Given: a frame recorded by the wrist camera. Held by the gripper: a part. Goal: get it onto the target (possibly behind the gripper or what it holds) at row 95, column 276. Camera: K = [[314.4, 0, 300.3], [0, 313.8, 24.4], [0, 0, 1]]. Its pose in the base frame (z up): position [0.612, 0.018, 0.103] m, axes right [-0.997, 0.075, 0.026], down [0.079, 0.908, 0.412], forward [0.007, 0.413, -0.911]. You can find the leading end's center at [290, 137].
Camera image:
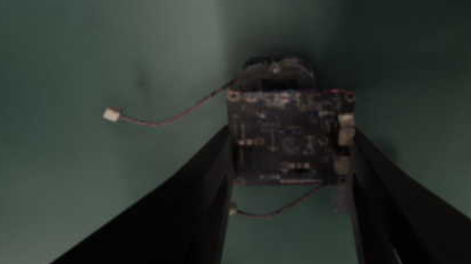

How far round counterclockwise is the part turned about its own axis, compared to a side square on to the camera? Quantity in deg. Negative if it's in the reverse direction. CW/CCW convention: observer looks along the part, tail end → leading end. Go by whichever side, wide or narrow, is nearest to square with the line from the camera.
-1.4
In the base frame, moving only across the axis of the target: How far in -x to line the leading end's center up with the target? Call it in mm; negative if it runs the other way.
-4.1
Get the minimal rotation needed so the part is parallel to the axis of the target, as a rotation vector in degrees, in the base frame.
[-1, 1, 0]
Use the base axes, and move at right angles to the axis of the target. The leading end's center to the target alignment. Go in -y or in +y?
-y
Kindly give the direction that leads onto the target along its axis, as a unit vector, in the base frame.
[0.00, 0.00, -1.00]
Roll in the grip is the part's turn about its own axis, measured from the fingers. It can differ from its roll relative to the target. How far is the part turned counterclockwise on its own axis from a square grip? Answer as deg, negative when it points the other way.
-0.6
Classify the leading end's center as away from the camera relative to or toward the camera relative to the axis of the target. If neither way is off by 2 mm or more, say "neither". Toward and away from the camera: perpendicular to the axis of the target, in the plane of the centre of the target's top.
away
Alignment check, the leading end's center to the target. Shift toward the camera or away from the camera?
toward
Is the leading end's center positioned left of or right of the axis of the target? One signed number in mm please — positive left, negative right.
-5.2
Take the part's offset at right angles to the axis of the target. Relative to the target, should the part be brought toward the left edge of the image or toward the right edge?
It should be brought toward the left edge.
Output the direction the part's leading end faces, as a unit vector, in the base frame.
[0.01, 0.02, -1.00]
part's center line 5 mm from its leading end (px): [290, 149]
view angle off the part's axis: 43.0°
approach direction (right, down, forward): [-0.03, -0.41, 0.91]
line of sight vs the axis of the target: 37.0°
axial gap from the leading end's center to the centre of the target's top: 11.2 mm
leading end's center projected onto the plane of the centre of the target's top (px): [290, 114]
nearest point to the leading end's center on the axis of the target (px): [274, 117]
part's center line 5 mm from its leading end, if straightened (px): [290, 149]
